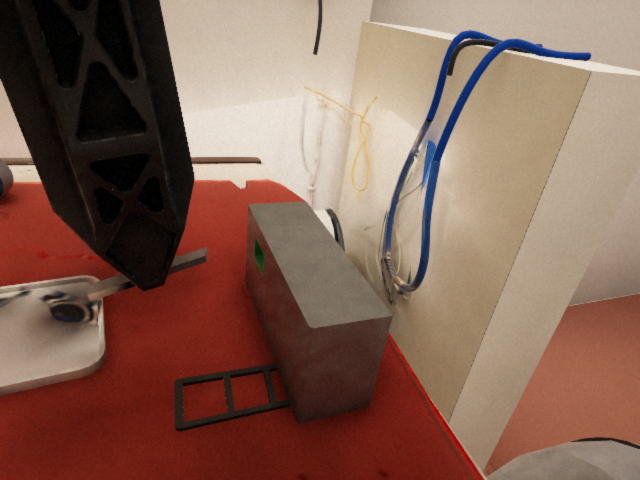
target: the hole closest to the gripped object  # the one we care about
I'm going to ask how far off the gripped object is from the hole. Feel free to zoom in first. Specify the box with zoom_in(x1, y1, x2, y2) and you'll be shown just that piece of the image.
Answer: zoom_in(40, 140, 310, 410)
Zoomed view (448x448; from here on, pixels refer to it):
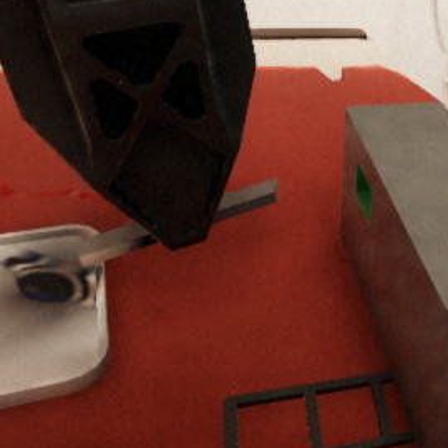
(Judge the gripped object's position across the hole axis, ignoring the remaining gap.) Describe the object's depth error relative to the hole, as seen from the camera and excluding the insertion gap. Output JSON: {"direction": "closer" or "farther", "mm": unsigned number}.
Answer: {"direction": "farther", "mm": 3.6}
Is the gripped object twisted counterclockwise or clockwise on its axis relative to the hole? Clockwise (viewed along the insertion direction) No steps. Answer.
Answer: counterclockwise
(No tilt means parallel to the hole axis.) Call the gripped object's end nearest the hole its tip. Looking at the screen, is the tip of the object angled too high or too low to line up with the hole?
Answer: Too high
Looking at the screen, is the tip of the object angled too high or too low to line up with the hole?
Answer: Too high
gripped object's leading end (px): x=281, y=187
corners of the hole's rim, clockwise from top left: x=357, y=161, x=371, y=191, x=369, y=223, x=356, y=191
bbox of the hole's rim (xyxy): [356, 161, 371, 223]
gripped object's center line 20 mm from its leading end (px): x=157, y=227
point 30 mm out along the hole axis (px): x=172, y=208
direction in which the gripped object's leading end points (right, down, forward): [0.88, -0.31, 0.37]
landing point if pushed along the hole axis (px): x=357, y=181
